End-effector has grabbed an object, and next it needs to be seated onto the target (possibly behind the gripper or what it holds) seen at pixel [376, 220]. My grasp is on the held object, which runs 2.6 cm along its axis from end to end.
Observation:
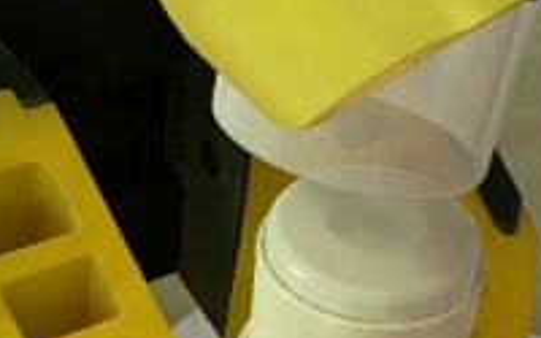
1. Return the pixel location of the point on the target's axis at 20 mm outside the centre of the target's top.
[402, 31]

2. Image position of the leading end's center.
[351, 136]

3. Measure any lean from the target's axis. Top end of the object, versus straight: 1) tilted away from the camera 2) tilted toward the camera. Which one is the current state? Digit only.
1

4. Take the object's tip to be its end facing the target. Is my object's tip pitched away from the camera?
No.

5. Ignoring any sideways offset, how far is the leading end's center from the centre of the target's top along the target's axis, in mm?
7.9 mm

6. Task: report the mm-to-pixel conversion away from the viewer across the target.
6.6

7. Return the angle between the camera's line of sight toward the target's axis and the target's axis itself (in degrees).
51

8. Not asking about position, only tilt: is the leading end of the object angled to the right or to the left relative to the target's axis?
left

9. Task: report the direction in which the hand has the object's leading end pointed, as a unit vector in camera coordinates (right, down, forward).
[-0.25, 0.81, 0.52]

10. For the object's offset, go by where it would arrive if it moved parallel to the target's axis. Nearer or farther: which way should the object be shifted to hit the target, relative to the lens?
Nearer

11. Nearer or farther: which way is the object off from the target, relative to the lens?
Farther

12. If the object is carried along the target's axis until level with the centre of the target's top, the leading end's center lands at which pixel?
[343, 204]
